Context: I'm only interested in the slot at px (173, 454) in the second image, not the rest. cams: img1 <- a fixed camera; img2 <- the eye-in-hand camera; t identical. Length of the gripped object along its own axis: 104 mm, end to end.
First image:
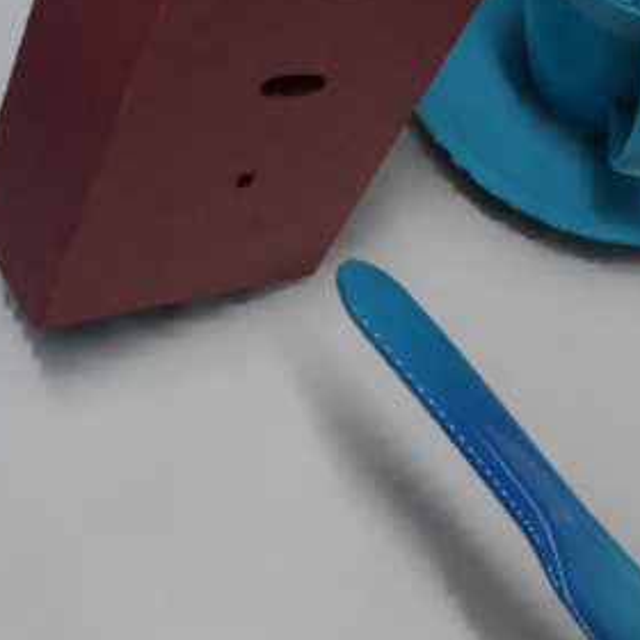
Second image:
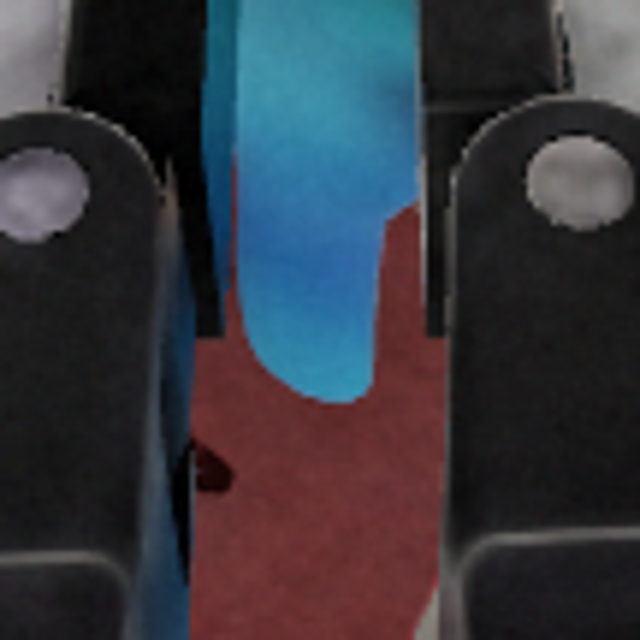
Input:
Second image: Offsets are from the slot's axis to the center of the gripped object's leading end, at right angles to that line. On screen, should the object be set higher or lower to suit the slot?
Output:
lower
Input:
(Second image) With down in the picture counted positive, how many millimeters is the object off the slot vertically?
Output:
-2.9 mm
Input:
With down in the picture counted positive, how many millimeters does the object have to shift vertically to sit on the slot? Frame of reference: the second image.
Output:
2.9 mm
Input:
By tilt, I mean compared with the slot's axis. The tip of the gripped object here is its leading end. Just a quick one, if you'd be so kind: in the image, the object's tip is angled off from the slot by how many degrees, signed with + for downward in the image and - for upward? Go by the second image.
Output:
+11°
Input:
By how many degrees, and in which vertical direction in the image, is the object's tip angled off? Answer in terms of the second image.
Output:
11° down
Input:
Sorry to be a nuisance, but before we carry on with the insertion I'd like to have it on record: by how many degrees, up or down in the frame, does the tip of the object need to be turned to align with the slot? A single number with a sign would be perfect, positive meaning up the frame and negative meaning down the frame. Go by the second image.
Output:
+11°
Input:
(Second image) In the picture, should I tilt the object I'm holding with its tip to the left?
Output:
Yes
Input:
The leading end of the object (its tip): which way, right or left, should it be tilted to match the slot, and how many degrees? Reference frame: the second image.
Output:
Left, 8°
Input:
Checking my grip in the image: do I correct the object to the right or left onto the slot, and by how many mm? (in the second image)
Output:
Left, 9.0 mm
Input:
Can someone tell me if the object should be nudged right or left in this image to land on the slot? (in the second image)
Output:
It should be nudged left.
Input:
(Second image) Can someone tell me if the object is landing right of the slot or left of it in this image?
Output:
It's landing right of it.
